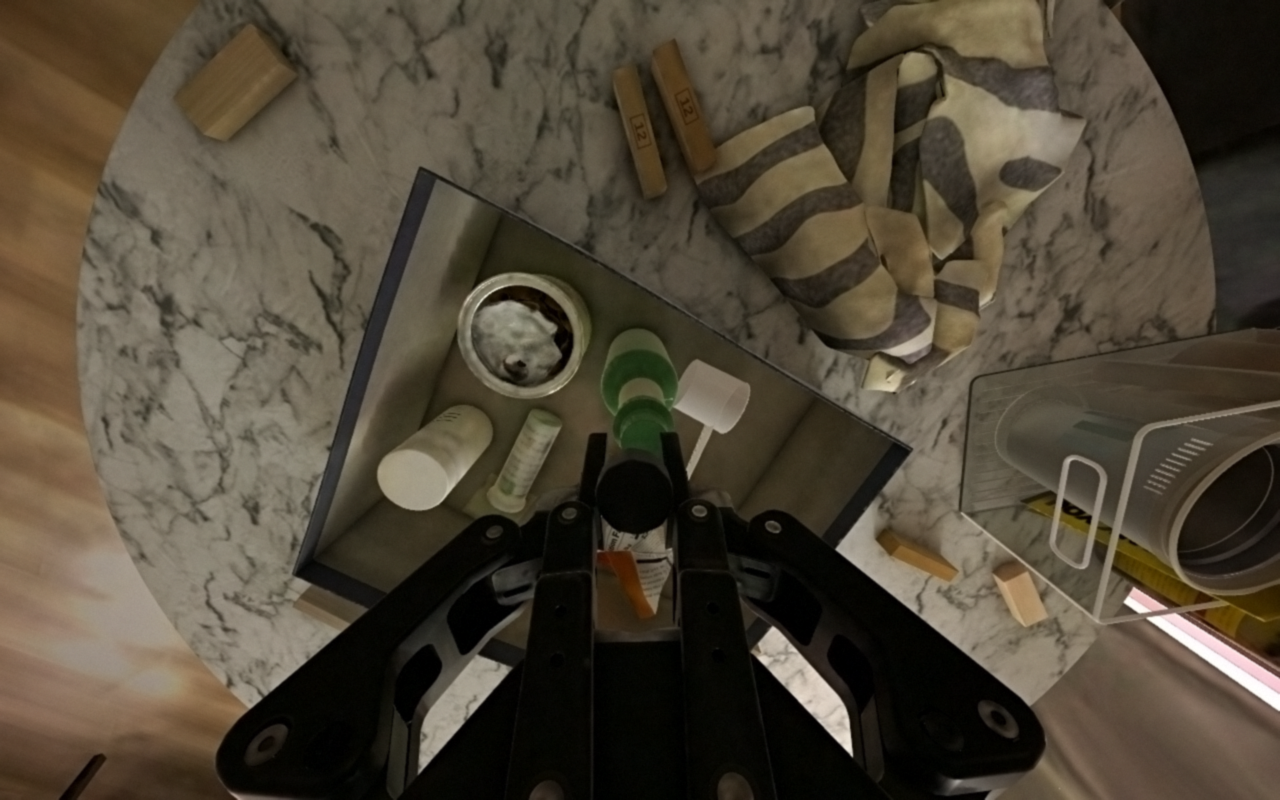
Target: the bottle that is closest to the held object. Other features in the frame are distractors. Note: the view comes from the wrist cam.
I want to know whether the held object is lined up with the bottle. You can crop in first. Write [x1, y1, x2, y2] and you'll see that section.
[550, 380, 710, 540]
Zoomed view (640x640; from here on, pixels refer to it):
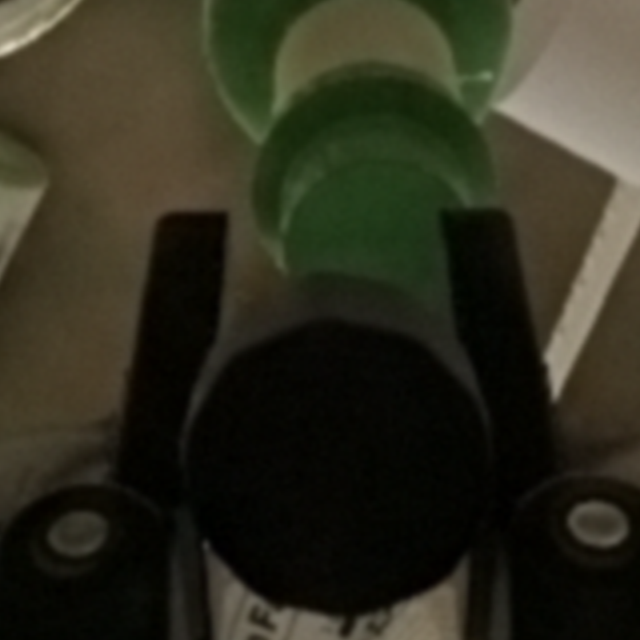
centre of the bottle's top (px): (379, 250)
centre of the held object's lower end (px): (336, 406)
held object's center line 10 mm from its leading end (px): (336, 452)
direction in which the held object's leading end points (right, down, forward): [-0.01, -0.13, 0.99]
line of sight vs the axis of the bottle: 24.3°
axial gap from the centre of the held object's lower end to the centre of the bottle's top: 37.1 mm
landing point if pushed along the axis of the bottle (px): (333, 223)
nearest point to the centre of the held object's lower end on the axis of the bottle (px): (395, 439)
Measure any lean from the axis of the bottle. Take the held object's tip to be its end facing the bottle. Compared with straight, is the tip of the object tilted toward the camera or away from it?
The tip is tilted 10.5° away from the camera.
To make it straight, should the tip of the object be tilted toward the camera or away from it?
The tip should be tilted 10.5° toward the camera.
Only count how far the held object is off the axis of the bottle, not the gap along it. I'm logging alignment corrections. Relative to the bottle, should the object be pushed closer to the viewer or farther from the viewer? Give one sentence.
It should be pushed farther from the viewer.
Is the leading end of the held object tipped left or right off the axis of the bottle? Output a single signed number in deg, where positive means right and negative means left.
0.1
